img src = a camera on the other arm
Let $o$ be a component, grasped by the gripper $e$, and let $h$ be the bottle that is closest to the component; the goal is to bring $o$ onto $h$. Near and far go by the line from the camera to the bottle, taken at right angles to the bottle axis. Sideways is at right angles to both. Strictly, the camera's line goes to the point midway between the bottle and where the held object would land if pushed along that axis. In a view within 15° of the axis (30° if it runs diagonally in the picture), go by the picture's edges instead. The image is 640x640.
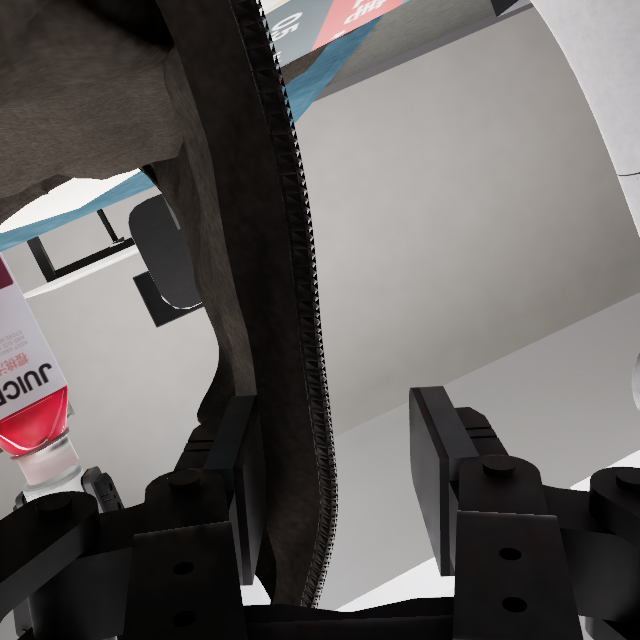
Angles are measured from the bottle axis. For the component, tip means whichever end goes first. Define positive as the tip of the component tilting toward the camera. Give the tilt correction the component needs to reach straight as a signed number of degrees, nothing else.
-5.0
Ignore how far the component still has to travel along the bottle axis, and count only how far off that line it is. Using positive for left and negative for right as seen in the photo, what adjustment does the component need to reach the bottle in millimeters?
-2.9 mm
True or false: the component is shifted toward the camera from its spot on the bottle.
False
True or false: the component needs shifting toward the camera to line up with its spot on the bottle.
True
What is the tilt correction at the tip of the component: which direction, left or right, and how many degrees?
Left, 3.8°
